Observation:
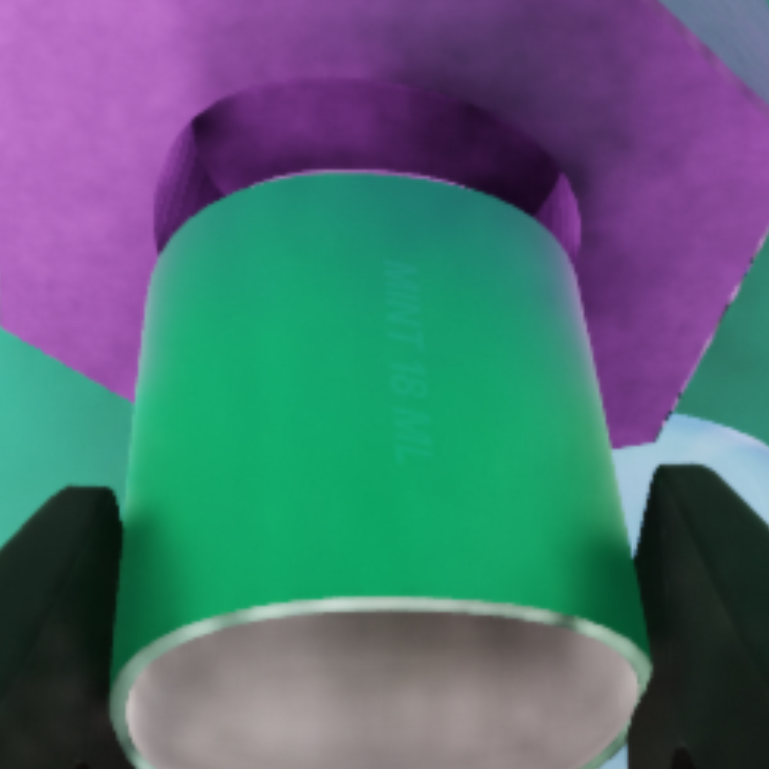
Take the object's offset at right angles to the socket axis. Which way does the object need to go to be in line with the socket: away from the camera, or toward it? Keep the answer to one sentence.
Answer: It needs to go toward the camera.

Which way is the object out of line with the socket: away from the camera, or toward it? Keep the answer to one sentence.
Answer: It is out of line away from the camera.

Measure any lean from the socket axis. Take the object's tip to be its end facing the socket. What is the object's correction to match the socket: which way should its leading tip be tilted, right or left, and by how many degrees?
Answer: Right, 7.0 degrees
